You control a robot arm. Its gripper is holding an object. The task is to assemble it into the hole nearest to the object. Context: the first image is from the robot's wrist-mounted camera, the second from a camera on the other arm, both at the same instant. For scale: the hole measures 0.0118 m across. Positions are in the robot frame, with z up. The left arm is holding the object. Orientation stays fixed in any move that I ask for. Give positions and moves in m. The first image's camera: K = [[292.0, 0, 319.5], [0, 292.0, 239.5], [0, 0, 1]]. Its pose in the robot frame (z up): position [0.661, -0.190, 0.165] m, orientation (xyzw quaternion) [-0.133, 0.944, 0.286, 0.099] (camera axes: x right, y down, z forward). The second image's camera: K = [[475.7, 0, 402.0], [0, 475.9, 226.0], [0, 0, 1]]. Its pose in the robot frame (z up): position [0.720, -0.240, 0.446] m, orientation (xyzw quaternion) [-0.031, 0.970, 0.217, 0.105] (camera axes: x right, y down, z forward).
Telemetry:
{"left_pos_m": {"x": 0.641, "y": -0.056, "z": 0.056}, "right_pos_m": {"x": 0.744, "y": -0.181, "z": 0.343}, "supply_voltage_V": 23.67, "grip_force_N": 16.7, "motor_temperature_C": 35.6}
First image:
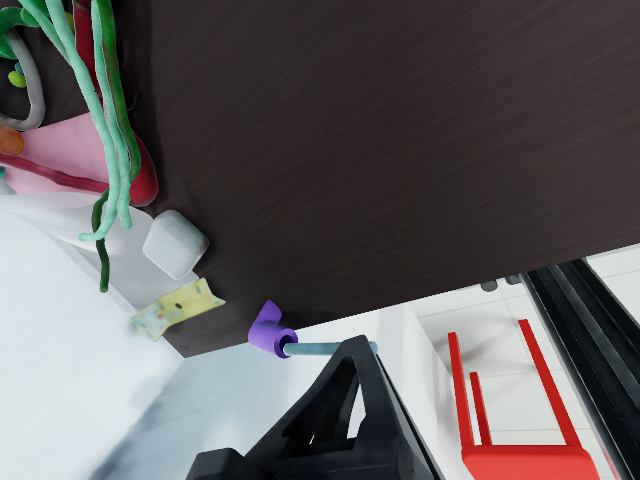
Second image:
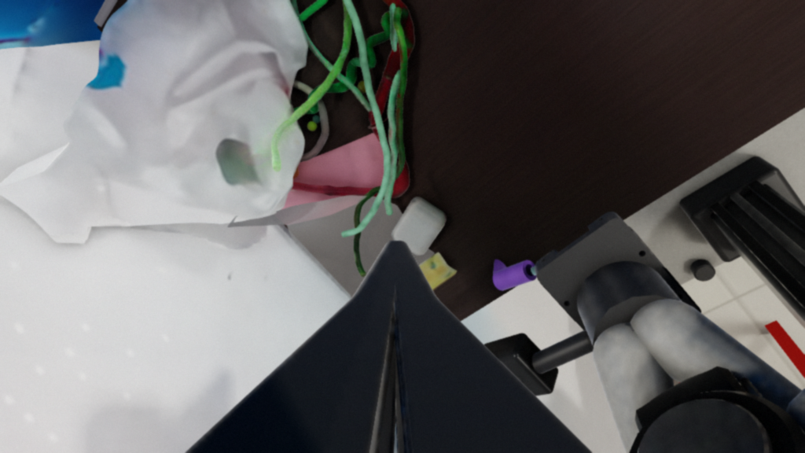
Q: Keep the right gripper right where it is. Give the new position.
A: {"x": 0.744, "y": -0.181, "z": 0.343}
